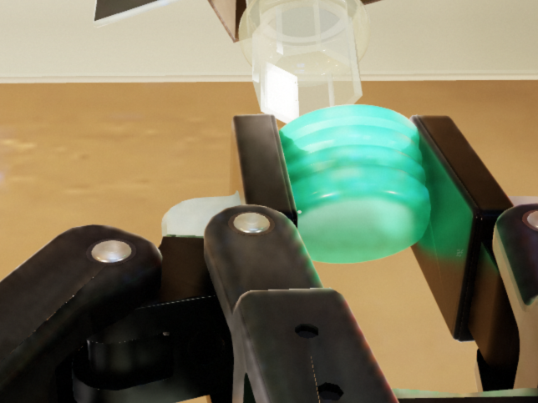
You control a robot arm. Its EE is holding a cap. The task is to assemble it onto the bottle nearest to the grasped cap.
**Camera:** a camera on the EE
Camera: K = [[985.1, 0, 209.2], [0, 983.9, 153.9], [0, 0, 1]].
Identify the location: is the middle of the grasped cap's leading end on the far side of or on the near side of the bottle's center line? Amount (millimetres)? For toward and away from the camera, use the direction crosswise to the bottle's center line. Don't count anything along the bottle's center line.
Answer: 2 mm to the near side

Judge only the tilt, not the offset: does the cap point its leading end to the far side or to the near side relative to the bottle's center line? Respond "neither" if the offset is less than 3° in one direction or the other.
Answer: near side

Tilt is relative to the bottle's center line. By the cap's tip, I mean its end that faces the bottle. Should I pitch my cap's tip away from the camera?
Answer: Yes.

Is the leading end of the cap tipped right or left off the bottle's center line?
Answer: left

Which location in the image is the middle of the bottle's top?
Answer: [307, 87]

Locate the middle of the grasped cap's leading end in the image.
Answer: [343, 144]

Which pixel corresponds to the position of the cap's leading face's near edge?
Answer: [341, 101]

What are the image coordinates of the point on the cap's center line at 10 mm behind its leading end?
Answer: [349, 195]

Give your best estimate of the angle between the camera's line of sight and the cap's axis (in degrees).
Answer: 58

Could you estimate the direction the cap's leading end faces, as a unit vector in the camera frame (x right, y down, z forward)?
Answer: [-0.03, -0.85, 0.53]

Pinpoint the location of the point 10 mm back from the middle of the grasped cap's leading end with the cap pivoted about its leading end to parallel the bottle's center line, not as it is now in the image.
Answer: [346, 187]

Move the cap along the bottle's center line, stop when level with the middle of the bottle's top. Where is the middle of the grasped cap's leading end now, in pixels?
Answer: [336, 77]
